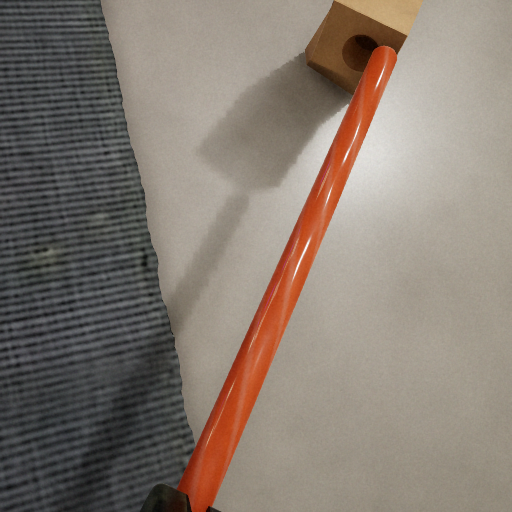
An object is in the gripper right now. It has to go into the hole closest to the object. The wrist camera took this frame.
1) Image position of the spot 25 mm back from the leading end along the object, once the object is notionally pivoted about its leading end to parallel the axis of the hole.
(367, 93)
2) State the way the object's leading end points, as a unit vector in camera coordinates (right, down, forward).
[0.39, -0.82, 0.41]
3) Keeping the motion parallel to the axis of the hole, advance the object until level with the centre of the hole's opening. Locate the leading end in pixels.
(388, 48)
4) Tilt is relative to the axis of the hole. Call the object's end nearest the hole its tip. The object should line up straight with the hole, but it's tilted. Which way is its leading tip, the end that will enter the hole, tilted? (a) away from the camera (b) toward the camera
b
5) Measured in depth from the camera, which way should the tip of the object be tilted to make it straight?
Away from the camera
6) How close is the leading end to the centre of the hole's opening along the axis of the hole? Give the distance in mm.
5.4 mm
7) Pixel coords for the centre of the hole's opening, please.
(360, 53)
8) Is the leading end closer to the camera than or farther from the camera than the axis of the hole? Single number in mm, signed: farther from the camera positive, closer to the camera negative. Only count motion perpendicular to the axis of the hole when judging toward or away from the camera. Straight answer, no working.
-5.7
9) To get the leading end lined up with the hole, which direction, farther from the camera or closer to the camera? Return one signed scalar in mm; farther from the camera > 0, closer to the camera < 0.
5.7
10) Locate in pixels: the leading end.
(384, 56)
